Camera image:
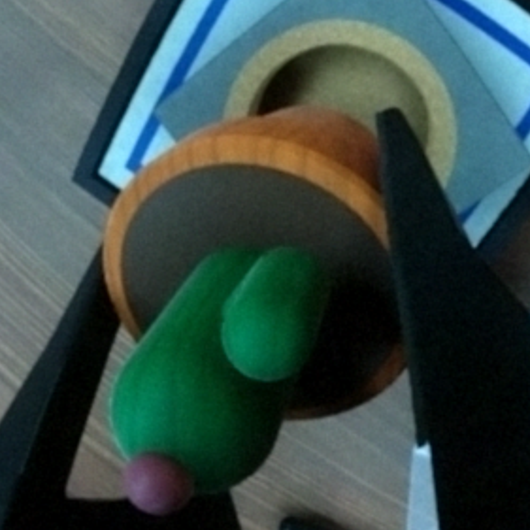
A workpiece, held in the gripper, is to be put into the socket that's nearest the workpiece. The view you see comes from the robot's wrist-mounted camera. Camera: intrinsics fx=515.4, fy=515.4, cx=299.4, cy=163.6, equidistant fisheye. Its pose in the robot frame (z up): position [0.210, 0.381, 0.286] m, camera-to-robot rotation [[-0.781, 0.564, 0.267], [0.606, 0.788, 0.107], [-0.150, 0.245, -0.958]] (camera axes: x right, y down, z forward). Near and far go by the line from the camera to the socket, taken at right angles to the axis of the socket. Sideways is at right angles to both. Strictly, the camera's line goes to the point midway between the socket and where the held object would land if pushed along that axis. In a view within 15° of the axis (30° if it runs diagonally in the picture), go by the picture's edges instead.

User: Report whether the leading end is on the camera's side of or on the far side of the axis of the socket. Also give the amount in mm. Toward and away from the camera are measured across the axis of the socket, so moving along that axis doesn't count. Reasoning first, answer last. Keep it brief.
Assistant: Leading end at (311, 187), socket at (337, 139)
Gap along the axis ≈ 5.0 mm
Pushed straight in, it lands at (314, 181)
Its miss has a component of 47.8 px away from the camera
Scale that way ≈ 3.58 px/mm
Offset = 47.8 / 3.58 = 13.4 mm
Answer: 13.4 mm to the far side

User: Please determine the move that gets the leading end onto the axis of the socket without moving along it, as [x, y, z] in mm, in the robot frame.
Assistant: [-12.2, -5.6, 0.0]

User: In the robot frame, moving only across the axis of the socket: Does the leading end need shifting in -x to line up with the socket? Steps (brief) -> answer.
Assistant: Move right ≈ 1.4 mm, along [-0.51, 0.86, 0.00]
Move away from the camera ≈ -13.3 mm, along [0.86, 0.51, 0.00]
x: 1.4 × -0.51 + -13.3 × 0.86 = -12.2 mm
Answer: yes

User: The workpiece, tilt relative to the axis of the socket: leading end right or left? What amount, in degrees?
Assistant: 1° right

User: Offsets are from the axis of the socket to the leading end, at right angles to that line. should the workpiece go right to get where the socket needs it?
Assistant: yes

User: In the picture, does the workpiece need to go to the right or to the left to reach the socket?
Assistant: It needs to go to the right.

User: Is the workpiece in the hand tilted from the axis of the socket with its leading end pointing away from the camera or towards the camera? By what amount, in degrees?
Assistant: 5° towards

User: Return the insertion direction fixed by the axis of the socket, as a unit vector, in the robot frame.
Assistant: [0.00, 0.00, -1.00]

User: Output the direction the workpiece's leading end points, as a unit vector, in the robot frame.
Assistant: [-0.09, -0.02, -1.00]
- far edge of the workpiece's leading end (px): (283, 253)
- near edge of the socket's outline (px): (374, 51)
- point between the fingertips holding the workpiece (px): (255, 182)
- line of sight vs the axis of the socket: 12°
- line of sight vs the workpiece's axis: 23°
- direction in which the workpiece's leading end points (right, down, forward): [0.20, -0.31, 0.93]
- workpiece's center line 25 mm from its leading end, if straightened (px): (297, 219)
